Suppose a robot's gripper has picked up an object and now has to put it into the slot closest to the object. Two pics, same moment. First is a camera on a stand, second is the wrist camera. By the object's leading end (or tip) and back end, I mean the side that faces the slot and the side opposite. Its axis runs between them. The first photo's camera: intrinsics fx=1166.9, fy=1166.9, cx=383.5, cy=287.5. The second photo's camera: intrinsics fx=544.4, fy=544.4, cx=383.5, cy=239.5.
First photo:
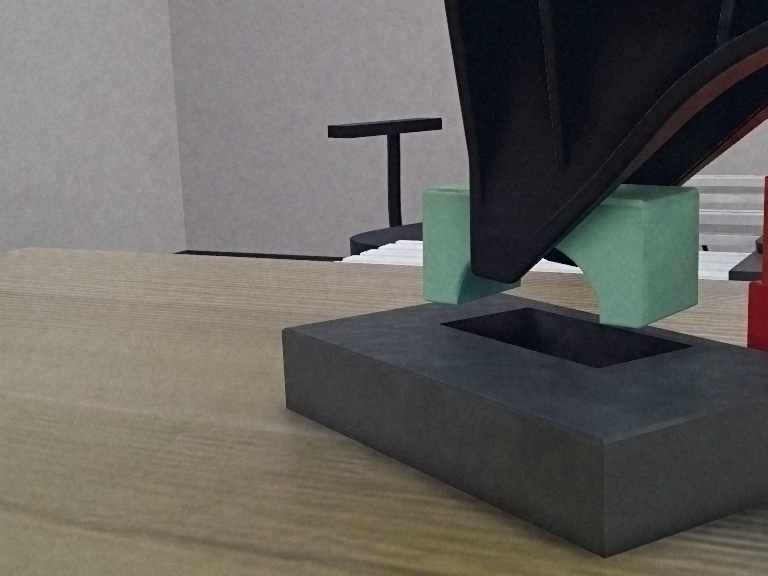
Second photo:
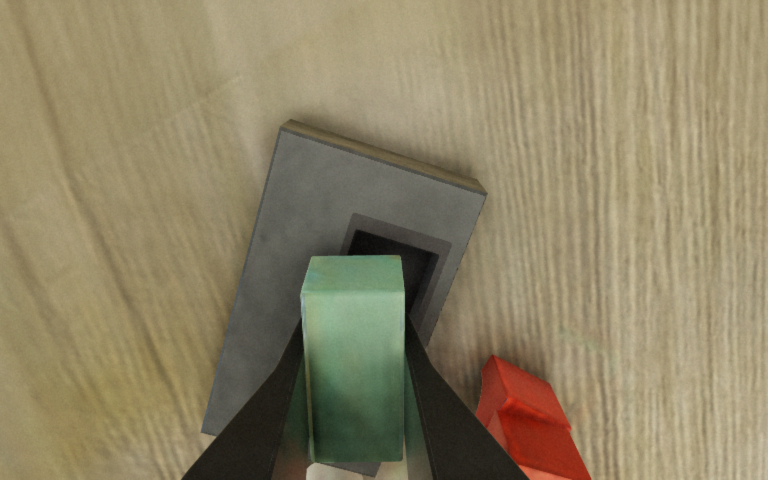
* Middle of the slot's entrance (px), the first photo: (559, 334)
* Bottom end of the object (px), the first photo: (556, 303)
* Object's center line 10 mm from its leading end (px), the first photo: (556, 263)
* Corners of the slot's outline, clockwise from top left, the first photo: (437, 323), (528, 307), (695, 346), (597, 368)
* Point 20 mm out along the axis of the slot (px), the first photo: (557, 255)
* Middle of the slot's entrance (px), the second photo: (371, 318)
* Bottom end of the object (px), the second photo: (358, 335)
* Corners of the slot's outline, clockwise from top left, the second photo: (355, 228), (440, 254), (385, 398), (307, 376)
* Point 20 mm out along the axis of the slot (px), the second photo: (370, 346)
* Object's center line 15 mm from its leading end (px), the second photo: (356, 358)
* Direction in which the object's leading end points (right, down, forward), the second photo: [-0.01, -0.33, 0.94]
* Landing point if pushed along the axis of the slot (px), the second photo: (359, 323)
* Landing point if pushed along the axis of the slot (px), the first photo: (557, 339)
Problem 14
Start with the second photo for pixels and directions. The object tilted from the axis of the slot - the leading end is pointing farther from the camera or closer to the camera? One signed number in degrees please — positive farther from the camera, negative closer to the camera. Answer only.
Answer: -1
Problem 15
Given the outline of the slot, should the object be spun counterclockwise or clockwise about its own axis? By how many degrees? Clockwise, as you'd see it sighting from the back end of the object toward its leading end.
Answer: 18 degrees clockwise
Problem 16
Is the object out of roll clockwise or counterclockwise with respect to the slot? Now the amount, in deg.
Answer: 18 degrees counterclockwise
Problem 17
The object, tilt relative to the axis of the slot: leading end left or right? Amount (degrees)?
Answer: 1 degree left
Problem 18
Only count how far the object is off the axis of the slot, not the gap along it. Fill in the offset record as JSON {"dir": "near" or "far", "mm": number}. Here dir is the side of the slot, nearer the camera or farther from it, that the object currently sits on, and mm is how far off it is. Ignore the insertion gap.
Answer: {"dir": "far", "mm": 2.5}
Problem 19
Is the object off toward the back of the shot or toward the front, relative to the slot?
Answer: Toward the back
